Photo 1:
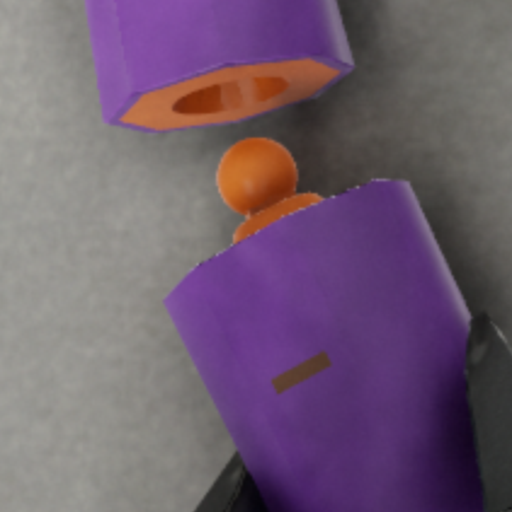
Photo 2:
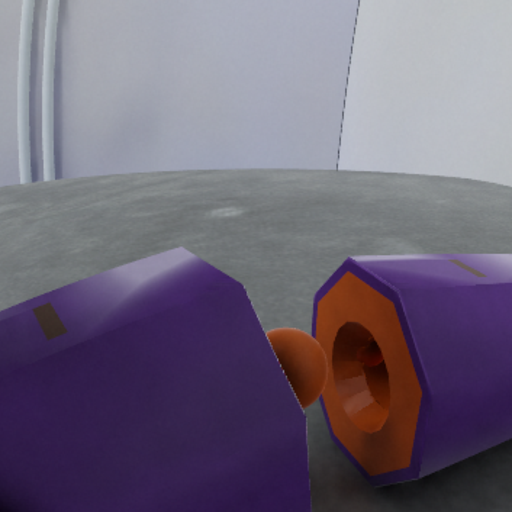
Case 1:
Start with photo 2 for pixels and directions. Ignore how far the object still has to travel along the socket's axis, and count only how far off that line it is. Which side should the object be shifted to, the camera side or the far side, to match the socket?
The far side, 6.0 mm.
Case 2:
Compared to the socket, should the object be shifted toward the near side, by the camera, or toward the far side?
Toward the far side, 6.0 mm.
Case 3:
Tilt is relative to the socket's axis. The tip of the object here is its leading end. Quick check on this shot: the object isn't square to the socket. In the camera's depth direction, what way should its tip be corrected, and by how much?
Toward the camera, 9°
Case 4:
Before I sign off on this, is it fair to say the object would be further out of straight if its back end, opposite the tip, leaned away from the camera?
No
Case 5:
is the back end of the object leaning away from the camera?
no
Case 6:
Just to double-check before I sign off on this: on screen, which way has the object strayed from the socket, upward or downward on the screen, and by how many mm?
Upward, 4.2 mm
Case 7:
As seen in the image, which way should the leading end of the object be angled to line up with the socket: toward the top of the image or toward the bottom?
bottom
